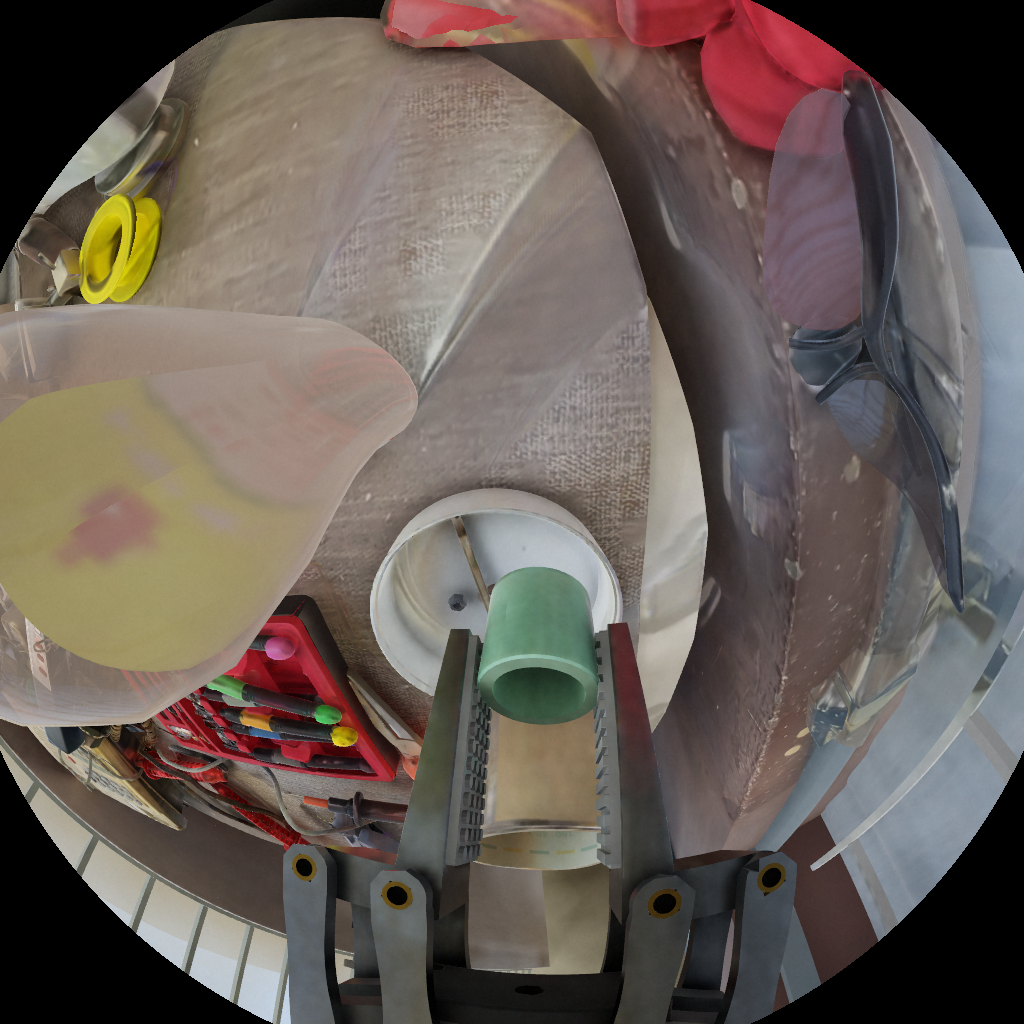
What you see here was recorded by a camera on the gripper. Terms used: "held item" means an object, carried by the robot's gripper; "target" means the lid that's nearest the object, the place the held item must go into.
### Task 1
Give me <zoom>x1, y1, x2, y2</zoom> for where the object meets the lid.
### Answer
<zoom>200, 260, 780, 840</zoom>
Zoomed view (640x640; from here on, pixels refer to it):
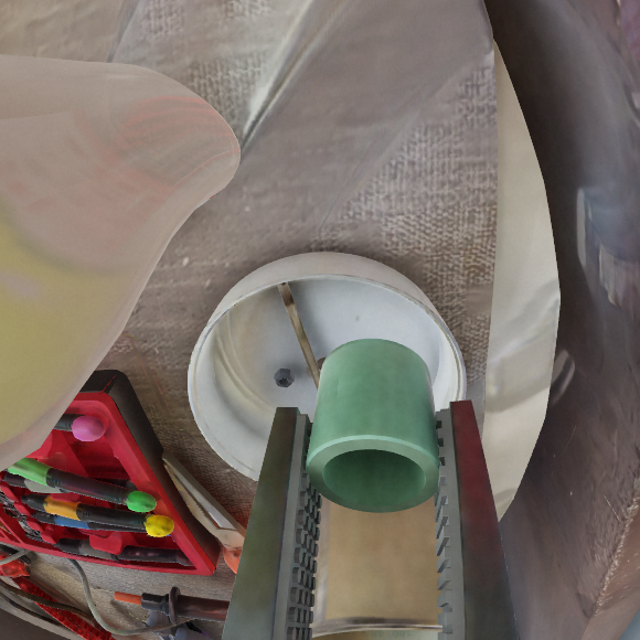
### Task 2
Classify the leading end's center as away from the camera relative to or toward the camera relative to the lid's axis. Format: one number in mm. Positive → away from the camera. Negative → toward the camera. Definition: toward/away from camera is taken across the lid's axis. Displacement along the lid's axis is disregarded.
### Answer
-25.1
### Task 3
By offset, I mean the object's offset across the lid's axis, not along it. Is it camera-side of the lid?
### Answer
Yes.
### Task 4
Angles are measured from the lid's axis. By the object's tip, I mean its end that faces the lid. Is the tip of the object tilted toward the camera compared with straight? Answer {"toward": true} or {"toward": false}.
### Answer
{"toward": true}
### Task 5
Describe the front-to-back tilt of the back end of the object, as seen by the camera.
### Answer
Leaning away from the camera
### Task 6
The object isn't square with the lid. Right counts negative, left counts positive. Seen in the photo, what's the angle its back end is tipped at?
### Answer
6°
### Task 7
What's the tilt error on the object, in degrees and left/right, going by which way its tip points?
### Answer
6° right
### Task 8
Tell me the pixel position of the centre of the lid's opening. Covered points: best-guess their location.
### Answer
[326, 406]
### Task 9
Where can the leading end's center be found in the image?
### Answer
[375, 377]
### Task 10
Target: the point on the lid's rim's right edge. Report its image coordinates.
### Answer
[463, 394]
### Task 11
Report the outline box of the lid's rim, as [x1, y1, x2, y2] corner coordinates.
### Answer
[190, 278, 463, 491]
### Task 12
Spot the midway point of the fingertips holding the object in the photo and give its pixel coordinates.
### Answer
[376, 442]
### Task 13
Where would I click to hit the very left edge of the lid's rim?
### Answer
[193, 409]
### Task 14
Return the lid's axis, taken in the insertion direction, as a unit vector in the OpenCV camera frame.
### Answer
[-0.03, -0.39, 0.92]
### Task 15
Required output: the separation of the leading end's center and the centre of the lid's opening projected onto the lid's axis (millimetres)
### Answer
19.8 mm
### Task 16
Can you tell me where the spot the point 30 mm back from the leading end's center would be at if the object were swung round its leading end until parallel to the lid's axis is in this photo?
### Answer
[389, 461]
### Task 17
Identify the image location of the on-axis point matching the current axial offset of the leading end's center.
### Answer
[326, 448]
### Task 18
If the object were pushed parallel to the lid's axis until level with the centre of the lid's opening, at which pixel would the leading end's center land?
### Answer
[369, 338]
